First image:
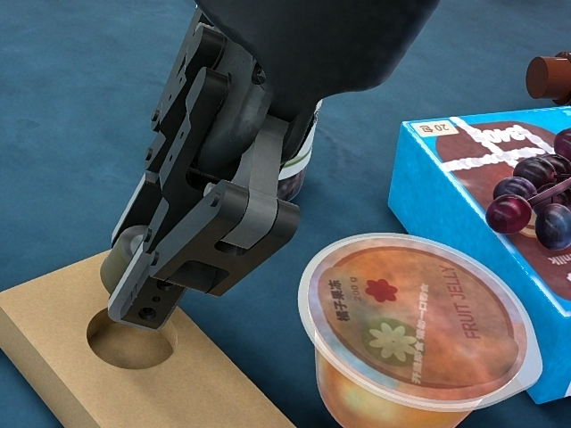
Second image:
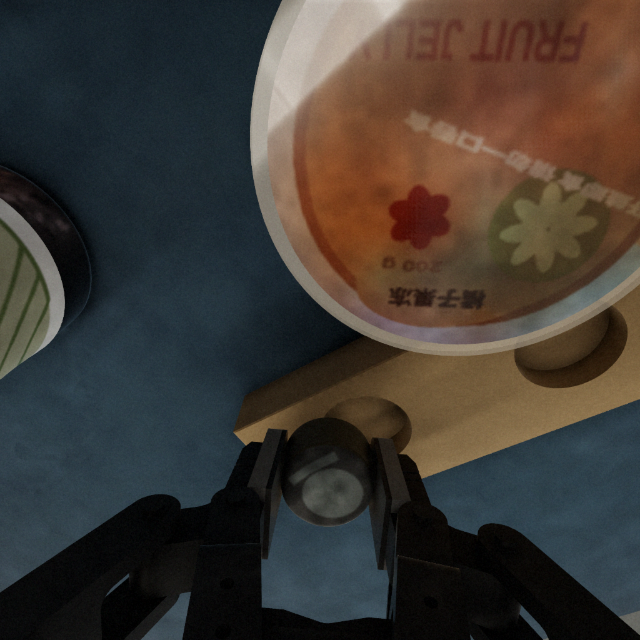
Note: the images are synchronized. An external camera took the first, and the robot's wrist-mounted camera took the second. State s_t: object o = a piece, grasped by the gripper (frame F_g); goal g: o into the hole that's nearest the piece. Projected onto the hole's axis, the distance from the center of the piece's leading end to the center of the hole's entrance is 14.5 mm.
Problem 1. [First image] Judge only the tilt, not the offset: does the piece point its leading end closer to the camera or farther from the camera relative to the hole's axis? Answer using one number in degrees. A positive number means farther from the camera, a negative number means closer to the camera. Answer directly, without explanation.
-2

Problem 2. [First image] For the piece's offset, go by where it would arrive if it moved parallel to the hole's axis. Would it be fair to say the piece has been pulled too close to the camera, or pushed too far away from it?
pushed

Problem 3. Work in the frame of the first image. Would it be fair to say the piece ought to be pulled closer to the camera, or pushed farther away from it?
pulled

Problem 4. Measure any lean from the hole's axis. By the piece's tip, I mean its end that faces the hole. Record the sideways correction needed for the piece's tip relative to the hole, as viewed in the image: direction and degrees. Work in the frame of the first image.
Right, 17°

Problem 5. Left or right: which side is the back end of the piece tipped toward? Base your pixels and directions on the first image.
Right

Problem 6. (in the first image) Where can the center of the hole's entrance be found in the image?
(132, 335)

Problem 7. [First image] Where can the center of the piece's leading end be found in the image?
(137, 282)

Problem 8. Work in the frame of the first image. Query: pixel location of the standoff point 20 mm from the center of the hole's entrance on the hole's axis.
(137, 298)

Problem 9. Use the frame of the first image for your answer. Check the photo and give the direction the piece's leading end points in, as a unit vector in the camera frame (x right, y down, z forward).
[-0.47, 0.71, 0.53]

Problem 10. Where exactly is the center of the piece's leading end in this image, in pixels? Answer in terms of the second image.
(328, 457)

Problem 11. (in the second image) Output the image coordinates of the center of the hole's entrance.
(365, 431)

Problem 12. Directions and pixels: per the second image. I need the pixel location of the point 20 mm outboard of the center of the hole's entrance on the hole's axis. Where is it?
(368, 473)

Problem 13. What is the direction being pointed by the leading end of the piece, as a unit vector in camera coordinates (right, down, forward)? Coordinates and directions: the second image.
[0.04, -0.21, 0.98]

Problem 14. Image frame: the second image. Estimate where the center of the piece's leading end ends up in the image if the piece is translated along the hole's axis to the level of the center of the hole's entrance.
(329, 428)

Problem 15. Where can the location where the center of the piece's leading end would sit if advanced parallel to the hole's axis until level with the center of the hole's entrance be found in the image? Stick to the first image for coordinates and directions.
(133, 309)
